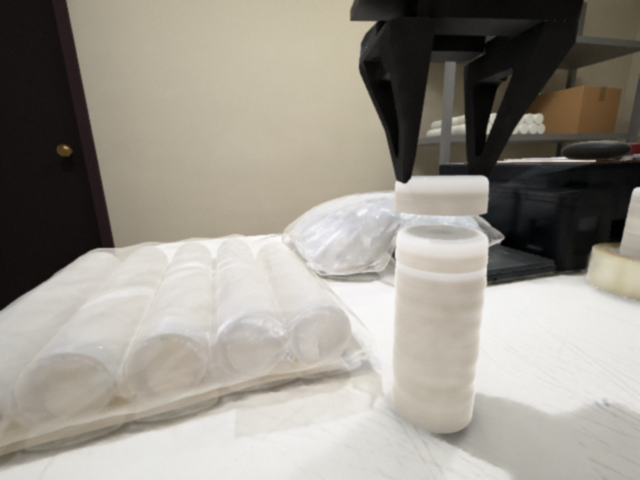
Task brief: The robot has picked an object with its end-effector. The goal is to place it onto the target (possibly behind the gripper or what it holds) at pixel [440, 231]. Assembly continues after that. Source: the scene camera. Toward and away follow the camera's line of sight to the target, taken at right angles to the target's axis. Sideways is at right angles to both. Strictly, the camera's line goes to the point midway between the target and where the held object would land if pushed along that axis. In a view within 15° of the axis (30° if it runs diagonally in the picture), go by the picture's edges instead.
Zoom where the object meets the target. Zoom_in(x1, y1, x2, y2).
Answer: zoom_in(370, 140, 520, 290)
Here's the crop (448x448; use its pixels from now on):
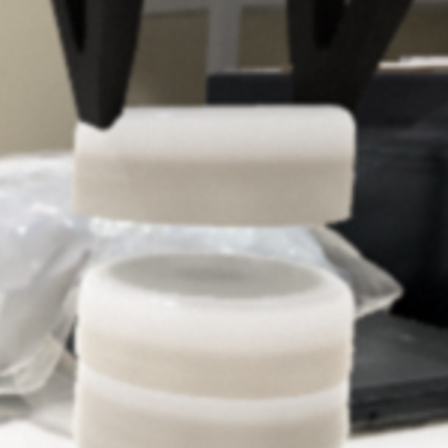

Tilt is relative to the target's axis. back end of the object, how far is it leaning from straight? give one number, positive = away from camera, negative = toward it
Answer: +3°

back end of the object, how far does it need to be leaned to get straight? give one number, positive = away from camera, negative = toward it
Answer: -3°

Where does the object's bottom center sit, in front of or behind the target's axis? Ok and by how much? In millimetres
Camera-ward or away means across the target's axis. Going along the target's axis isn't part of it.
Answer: Can't tell exactly from this view: probably between 3.0 mm in front and 10.0 mm behind. I'd look again from closer, or from another side.

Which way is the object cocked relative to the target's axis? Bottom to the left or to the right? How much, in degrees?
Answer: 0°

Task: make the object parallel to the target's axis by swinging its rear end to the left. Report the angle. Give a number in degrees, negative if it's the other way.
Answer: 0
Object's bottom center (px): (203, 210)
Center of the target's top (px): (211, 273)
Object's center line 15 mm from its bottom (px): (208, 136)
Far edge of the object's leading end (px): (205, 198)
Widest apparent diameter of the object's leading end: 278 px
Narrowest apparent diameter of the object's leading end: 28 px
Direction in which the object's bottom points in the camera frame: [0.01, 0.98, 0.20]
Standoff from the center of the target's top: 12.3 mm
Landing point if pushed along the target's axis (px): (200, 268)
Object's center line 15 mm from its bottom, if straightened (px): (208, 136)
